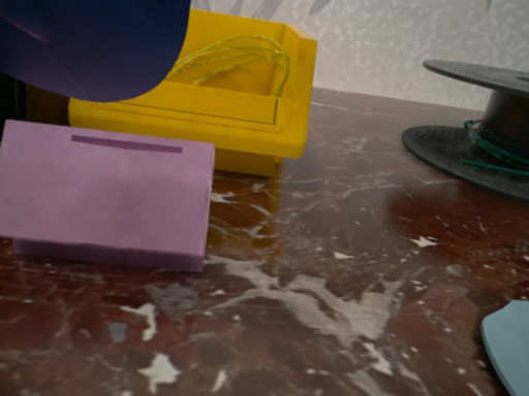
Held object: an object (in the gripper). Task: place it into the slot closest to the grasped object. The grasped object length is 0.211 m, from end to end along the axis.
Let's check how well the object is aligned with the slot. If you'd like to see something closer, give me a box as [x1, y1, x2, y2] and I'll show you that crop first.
[0, 30, 260, 290]
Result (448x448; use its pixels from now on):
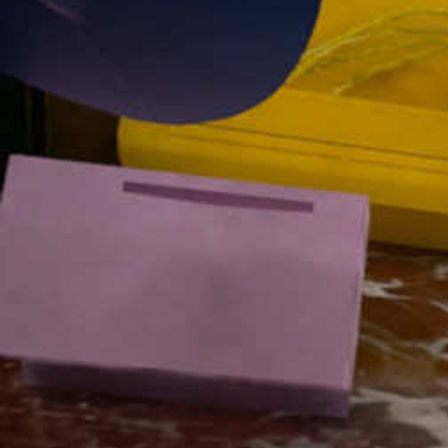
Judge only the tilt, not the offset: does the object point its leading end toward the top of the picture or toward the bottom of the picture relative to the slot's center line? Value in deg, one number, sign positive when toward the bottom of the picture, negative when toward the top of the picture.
2
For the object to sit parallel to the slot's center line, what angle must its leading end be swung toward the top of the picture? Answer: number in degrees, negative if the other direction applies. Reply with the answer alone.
2
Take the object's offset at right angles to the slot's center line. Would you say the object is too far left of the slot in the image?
Yes
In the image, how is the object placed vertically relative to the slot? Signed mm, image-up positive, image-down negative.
+4.3 mm
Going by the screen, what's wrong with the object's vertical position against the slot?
It's high
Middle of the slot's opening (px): (218, 199)
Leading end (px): (159, 120)
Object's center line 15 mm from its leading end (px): (124, 75)
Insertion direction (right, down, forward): [-0.10, 0.14, 0.99]
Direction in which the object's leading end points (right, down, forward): [-0.08, 0.18, 0.98]
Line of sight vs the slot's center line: 19°
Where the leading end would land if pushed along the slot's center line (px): (206, 177)
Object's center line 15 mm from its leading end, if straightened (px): (125, 79)
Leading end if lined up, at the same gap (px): (175, 148)
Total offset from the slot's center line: 5.0 mm
